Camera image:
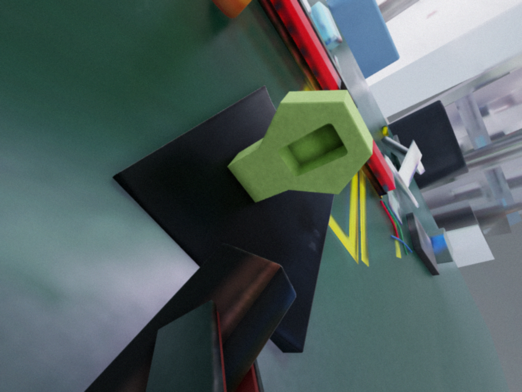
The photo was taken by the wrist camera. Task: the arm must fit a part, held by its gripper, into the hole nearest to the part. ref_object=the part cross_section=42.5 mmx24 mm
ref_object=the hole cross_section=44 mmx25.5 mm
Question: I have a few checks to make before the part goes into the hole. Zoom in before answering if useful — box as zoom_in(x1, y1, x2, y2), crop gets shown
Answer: zoom_in(150, 100, 420, 370)
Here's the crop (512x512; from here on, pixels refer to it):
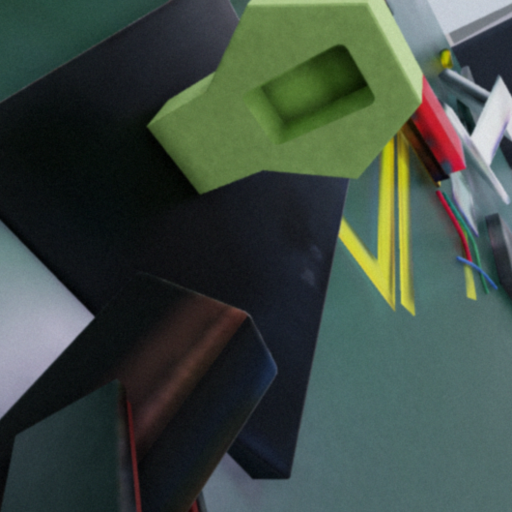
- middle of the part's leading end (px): (206, 315)
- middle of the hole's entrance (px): (305, 98)
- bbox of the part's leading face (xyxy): [138, 266, 282, 369]
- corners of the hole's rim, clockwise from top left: (239, 95), (342, 41), (378, 101), (274, 146)
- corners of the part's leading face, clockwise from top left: (138, 266), (252, 310), (282, 369), (172, 318)
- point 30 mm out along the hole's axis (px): (289, 141)
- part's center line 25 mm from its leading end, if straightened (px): (170, 399)
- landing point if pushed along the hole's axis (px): (279, 140)

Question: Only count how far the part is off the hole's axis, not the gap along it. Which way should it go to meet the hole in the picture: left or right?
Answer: Right

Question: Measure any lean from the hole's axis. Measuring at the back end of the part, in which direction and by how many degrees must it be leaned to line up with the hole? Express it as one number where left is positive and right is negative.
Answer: -15°

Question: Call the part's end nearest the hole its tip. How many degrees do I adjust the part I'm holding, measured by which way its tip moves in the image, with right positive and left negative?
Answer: -15°

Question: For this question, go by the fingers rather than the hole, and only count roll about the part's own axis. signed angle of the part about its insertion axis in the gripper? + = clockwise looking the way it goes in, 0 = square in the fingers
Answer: +6°

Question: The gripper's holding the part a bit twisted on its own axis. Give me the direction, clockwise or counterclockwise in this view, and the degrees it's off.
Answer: Clockwise, 6°

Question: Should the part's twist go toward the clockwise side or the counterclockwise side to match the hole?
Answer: counterclockwise

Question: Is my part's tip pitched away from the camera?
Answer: No.

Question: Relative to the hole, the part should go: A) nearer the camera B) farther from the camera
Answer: A
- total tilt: 21°
